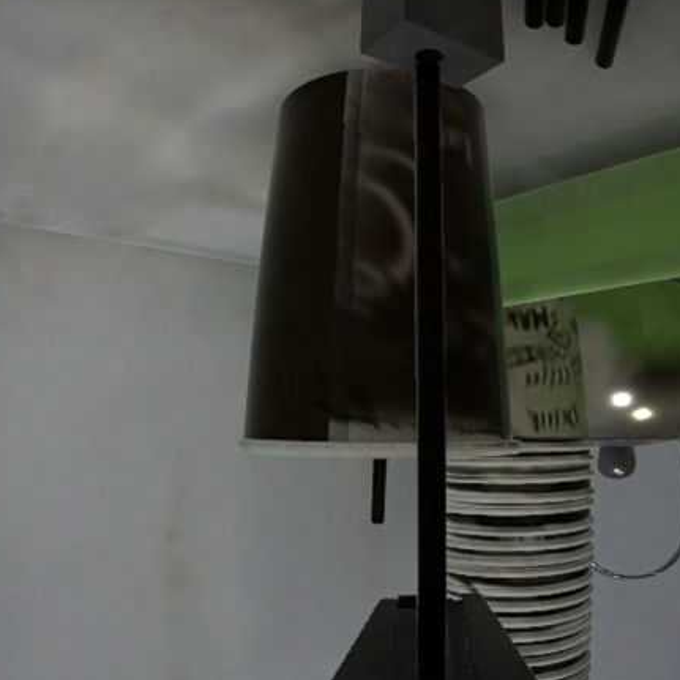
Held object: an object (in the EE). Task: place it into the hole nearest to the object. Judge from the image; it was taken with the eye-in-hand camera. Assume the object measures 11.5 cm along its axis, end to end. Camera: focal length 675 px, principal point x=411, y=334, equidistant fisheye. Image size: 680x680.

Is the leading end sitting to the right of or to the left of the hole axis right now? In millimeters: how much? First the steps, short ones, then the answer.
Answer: Leading end at x=426, y=67, hole at x=428, y=56
Gap along the axis ≈ 0.5 mm
Pushed straight in, it lands at x=426, y=64
Its miss has a component of 1.9 px to the left
Scale that way ≈ 6.07 px/mm
Offset = 1.9 / 6.07 = 0.3 mm
Answer: Left, 0.3 mm
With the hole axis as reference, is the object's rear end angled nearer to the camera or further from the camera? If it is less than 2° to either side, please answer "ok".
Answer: ok
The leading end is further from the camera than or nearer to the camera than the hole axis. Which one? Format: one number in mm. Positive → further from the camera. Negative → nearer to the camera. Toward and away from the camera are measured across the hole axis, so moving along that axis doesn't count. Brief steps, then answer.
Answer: Leading end at x=426, y=67, hole at x=428, y=56
Gap along the axis ≈ 0.5 mm
Pushed straight in, it lands at x=426, y=64
Its miss has a component of 7.9 px further from the camera
Scale that way ≈ 3.07 px/mm
Offset = 7.9 / 3.07 = 2.6 mm
Answer: 2.6
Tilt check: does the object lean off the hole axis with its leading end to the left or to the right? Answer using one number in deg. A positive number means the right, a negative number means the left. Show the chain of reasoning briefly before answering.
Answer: Leading end at x=426, y=67
50 mm back along its center line: x=430, y=368
If it were straight, that would be at x=427, y=369
The difference has a component of 3.0 px to the right
At about 6.82 px/mm, that's 3.0 / 6.82 = 0.4 mm
Its rear end leans asin(0.4 / 50) = 0° that way
Answer: 0
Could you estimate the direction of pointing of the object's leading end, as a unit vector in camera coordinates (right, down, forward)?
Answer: [-0.01, -0.99, 0.15]
